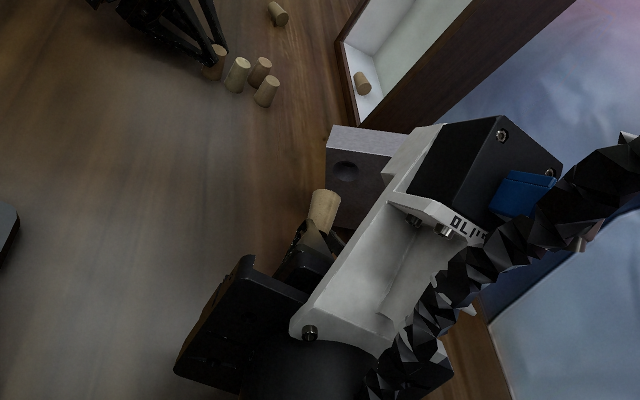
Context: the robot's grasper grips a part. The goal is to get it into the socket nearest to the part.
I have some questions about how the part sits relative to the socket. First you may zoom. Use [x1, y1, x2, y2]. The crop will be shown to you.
[270, 130, 410, 270]
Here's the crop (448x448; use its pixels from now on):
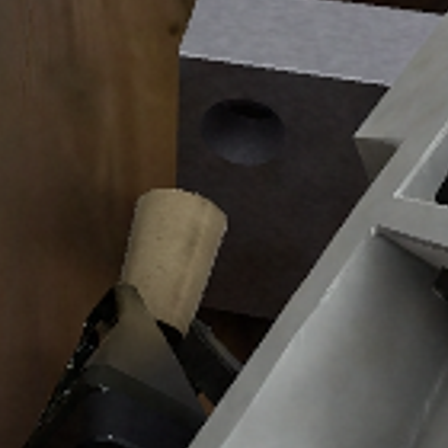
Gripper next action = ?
Tilt the part's tail end 12° toward the camera, pivoting on its leading end. Move the part 9 mm right and 2 mm away from the camera. Then push it straight in.
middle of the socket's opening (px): [243, 132]
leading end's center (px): [181, 214]
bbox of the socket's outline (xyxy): [200, 99, 286, 164]
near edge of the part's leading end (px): [187, 190]
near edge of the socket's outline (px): [252, 100]
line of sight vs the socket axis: 43°
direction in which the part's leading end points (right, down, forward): [0.25, -0.84, 0.48]
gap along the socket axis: 34 mm
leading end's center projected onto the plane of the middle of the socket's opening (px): [210, 117]
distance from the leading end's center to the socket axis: 9 mm
